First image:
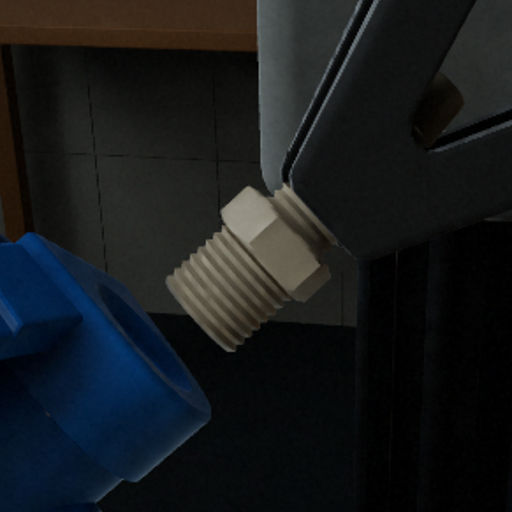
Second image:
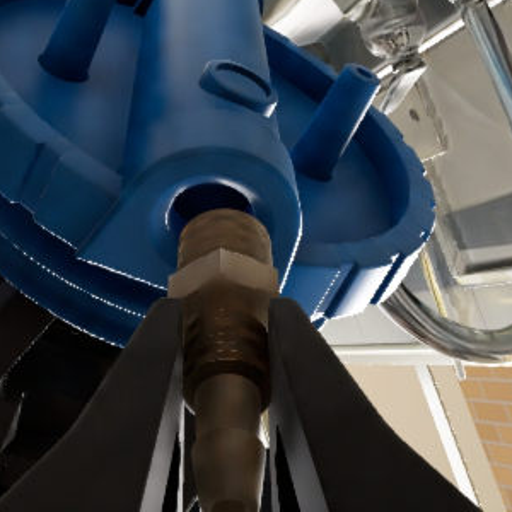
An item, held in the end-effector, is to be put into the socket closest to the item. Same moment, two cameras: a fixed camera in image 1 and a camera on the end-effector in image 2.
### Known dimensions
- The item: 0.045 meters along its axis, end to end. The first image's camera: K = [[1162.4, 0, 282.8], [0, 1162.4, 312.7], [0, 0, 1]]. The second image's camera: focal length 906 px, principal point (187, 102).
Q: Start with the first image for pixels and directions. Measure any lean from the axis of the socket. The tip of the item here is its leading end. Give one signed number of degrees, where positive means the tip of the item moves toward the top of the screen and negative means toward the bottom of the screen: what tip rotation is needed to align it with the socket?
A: 2
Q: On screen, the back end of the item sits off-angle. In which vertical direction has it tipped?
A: Up
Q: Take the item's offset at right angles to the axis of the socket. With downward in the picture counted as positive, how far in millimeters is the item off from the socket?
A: +2.5 mm
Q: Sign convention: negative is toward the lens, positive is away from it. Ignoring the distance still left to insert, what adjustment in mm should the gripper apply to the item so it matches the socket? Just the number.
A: 1.6
